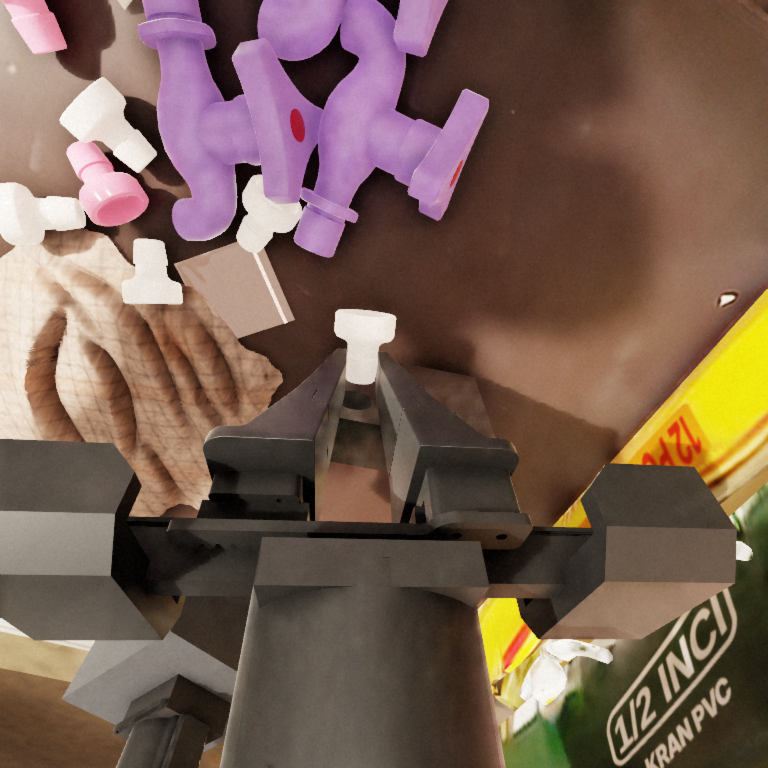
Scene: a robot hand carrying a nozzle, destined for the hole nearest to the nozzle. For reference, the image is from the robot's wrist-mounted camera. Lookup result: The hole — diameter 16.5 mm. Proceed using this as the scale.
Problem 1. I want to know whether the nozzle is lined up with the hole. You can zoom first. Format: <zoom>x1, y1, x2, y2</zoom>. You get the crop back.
<zoom>300, 280, 450, 430</zoom>
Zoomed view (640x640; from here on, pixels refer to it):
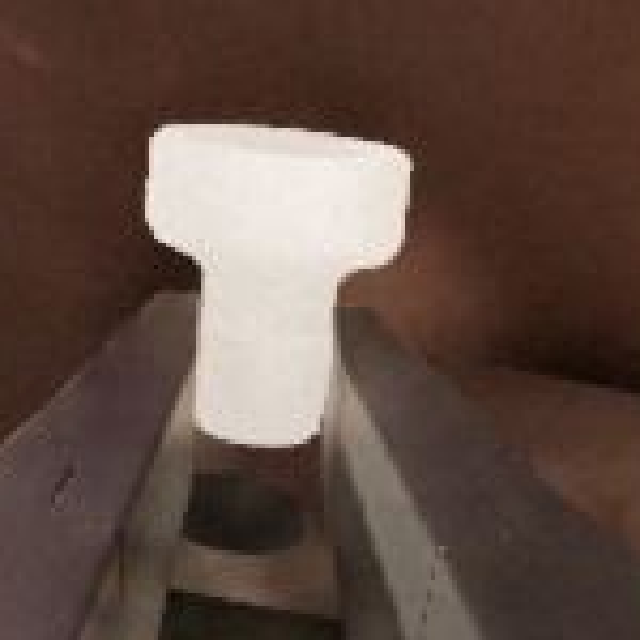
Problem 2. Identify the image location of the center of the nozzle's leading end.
(256,429)
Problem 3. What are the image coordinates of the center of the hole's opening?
(232,511)
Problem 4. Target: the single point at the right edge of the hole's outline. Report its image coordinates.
(313,525)
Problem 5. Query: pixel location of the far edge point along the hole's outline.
(239,474)
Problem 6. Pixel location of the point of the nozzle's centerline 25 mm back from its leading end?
(279,177)
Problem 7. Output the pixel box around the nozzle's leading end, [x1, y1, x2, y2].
[194, 412, 318, 447]
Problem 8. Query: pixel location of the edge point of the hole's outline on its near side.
(225,551)
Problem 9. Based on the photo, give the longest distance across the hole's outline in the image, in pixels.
164 px
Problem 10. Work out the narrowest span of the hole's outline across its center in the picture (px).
78 px
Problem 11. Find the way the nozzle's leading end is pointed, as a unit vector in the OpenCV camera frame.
[-0.10, 0.96, 0.27]
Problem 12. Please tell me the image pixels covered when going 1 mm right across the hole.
9.9
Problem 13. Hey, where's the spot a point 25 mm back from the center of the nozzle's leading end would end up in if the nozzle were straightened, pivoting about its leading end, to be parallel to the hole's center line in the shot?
(299,190)
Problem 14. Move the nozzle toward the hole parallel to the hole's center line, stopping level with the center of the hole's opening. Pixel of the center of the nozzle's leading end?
(241,512)
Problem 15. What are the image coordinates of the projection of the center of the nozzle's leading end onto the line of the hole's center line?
(247,428)
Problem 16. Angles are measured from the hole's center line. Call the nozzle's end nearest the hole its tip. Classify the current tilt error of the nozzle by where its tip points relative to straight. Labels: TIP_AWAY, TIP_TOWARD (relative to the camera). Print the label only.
TIP_TOWARD
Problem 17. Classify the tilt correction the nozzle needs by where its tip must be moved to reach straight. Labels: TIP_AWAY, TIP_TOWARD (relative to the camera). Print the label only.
TIP_AWAY
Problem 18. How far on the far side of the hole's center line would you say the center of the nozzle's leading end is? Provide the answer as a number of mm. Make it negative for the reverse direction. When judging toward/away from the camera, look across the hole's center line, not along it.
0.1
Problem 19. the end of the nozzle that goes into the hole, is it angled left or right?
right
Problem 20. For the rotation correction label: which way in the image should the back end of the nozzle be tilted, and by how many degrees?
Right, 5°
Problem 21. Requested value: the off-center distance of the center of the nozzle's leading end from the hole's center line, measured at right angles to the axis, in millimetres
0.9 mm
